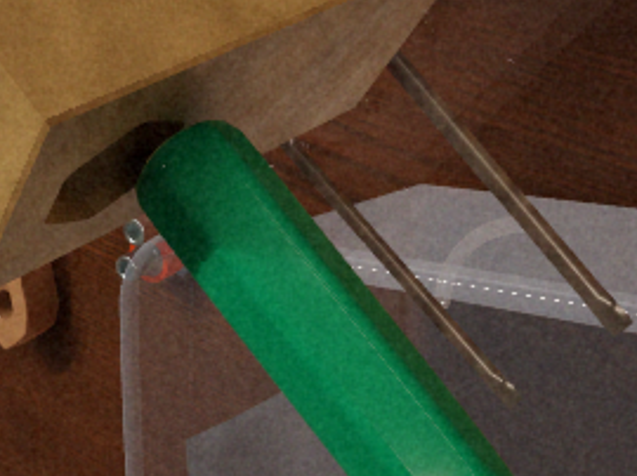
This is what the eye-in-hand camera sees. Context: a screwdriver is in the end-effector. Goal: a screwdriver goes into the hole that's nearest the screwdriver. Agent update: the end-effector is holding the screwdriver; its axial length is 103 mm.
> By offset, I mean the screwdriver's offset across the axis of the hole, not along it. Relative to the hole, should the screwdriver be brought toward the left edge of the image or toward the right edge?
It should be brought toward the left edge.
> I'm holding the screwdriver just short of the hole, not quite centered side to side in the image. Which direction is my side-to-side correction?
Leftward.
